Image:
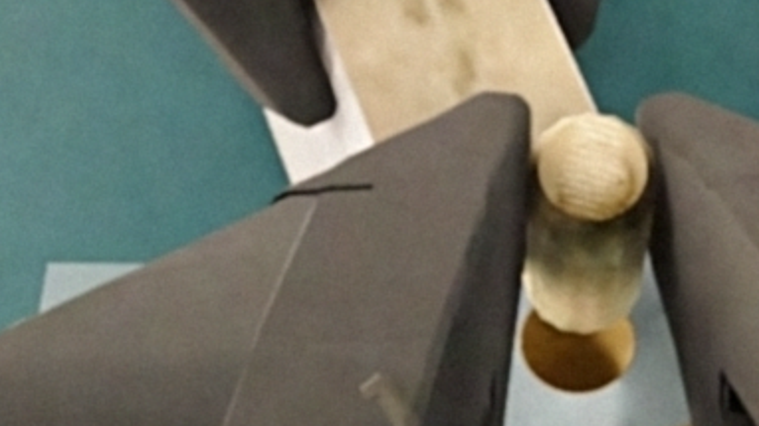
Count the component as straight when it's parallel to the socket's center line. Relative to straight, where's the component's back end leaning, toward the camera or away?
It's leaning toward the camera.
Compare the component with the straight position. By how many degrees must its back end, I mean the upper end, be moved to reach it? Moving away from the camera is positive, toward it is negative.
+12°
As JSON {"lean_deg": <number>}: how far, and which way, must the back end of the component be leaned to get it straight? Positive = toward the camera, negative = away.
{"lean_deg": -12}
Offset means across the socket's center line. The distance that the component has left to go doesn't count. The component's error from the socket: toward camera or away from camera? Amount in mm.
Away from camera, 2 mm.
